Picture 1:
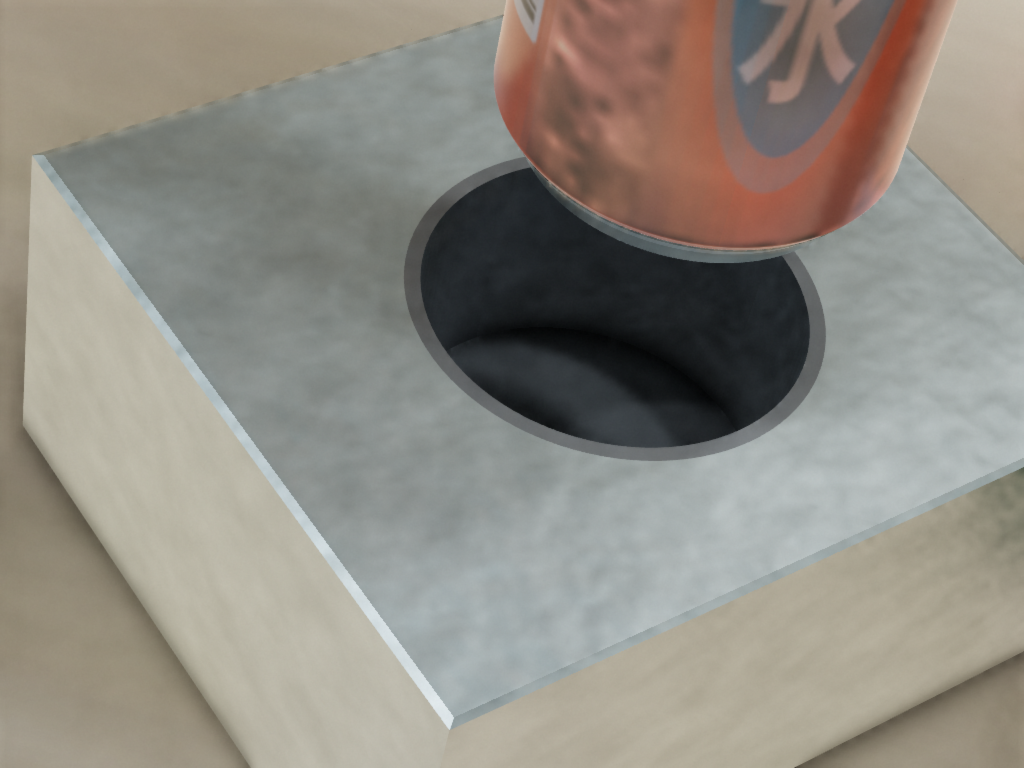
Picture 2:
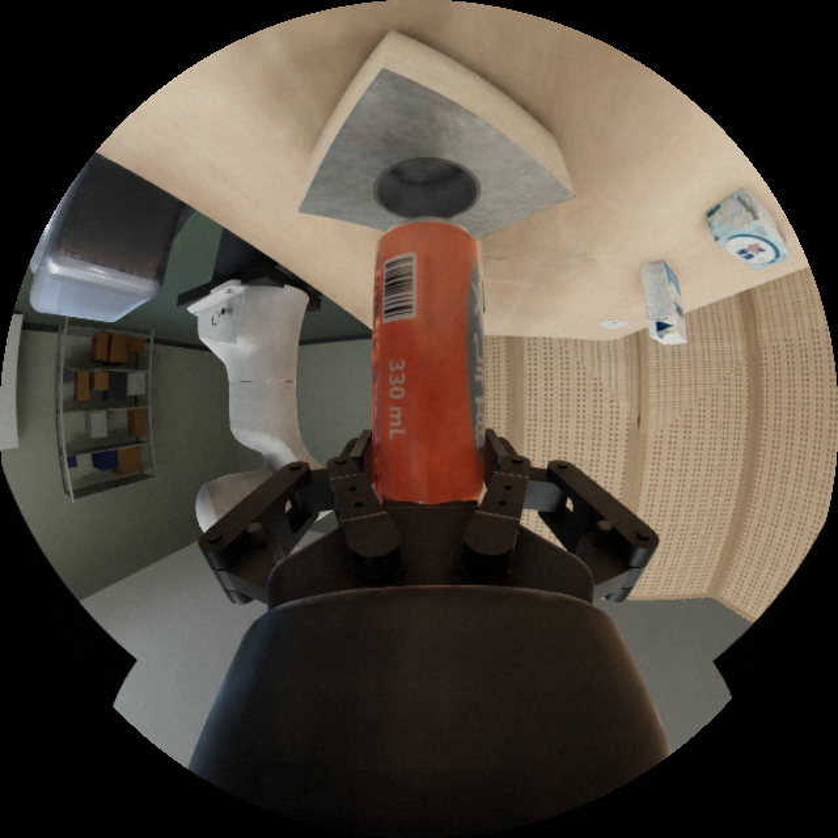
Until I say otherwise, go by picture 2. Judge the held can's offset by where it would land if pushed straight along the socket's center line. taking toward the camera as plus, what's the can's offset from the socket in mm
-3.9 mm

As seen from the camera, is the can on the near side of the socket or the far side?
far

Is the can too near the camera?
No
